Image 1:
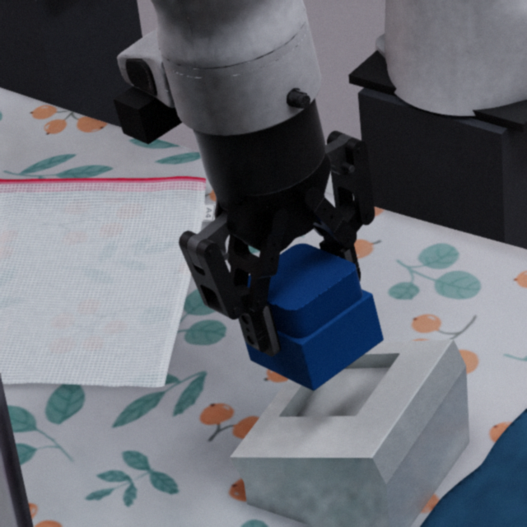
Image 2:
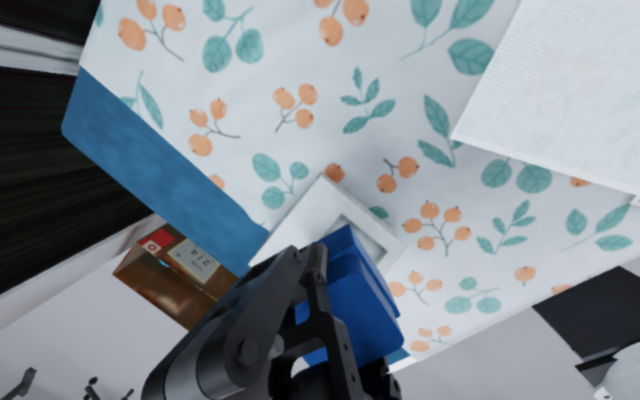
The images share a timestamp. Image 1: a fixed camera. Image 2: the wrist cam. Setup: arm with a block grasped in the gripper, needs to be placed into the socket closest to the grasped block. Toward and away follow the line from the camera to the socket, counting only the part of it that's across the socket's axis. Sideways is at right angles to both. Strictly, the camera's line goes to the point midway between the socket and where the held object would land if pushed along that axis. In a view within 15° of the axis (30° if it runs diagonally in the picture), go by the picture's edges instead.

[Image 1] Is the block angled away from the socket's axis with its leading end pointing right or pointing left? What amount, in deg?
left, 10°
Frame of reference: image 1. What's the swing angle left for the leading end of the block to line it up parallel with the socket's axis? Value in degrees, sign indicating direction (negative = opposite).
-10
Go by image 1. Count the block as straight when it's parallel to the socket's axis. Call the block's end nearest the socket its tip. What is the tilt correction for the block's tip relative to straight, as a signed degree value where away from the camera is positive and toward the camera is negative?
-6°
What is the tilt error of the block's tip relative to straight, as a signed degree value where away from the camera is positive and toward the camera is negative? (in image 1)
+6°
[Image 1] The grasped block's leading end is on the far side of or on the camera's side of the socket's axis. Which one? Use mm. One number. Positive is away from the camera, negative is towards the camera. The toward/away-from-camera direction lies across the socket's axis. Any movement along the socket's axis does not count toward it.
-16
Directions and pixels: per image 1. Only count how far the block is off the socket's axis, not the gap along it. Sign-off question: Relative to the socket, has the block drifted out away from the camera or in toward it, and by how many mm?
In toward the camera, 16 mm
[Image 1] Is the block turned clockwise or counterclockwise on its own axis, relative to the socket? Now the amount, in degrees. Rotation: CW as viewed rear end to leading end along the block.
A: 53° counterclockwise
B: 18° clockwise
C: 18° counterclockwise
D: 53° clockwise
B
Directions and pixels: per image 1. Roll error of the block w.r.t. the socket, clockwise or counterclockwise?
clockwise
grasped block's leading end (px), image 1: (317, 350)
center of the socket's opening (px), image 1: (339, 385)
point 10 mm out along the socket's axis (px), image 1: (333, 373)
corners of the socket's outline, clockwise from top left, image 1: (323, 355), (400, 353), (355, 416), (278, 416)
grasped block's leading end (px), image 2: (335, 271)
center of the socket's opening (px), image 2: (345, 256)
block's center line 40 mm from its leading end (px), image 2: (337, 306)
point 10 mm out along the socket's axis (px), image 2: (347, 260)
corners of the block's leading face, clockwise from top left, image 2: (282, 260), (348, 222), (386, 282), (323, 314)
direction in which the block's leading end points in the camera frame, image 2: [0.03, -0.26, 0.97]
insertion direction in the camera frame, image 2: [-0.07, -0.07, 1.00]
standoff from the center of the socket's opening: 39 mm
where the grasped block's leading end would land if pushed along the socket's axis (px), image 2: (329, 255)
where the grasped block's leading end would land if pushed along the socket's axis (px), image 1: (341, 397)
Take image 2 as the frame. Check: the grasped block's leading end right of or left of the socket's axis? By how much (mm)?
left, 14 mm
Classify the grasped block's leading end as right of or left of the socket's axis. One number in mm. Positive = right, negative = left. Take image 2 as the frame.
-14
